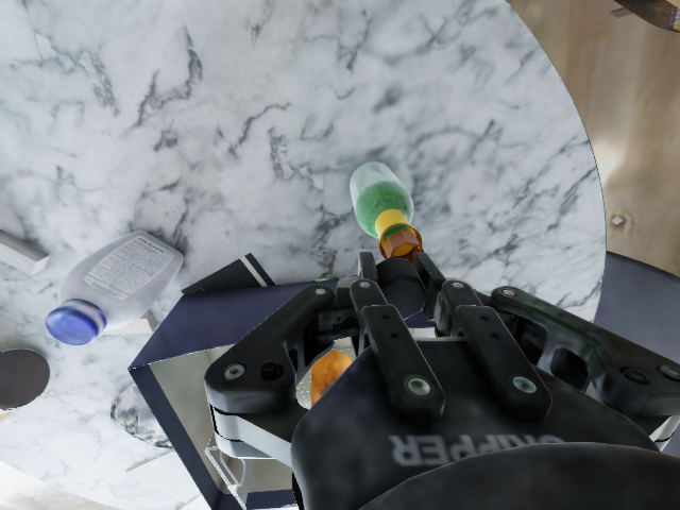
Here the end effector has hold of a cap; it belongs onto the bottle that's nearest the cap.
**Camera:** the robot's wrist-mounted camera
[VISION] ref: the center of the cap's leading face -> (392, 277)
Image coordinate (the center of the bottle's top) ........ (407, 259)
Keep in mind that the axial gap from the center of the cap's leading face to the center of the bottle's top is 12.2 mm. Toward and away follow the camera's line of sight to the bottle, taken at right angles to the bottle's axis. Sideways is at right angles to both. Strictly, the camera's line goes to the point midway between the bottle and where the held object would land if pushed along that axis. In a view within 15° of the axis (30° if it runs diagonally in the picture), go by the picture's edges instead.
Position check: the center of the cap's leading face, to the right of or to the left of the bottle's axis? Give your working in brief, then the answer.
Leading end at (392, 277), bottle at (407, 259)
Gap along the axis ≈ 12.2 mm
Pushed straight on, it lands at (389, 266)
Its miss has a component of 19.7 px left
Scale that way ≈ 1.75 px/mm
Offset = 19.7 / 1.75 = 11.3 mm
So: left
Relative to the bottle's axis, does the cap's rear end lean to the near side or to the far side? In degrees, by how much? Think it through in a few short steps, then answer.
Leading end at (392, 277)
20 mm back along its center line: (400, 298)
If it were straight, that would be at (400, 298)
The difference has a component of 0.5 px to the near side
At about 1.67 px/mm, that's 0.5 / 1.67 = 0.3 mm
Its rear end leans asin(0.3 / 20) = 1° that way, so its leading end points to the far side
So: near side, 1°
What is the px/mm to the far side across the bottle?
1.5
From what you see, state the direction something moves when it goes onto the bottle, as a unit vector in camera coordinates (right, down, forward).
[-0.02, -0.46, 0.89]
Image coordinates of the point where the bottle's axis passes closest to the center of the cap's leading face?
(412, 269)
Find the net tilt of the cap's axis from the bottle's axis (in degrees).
1°
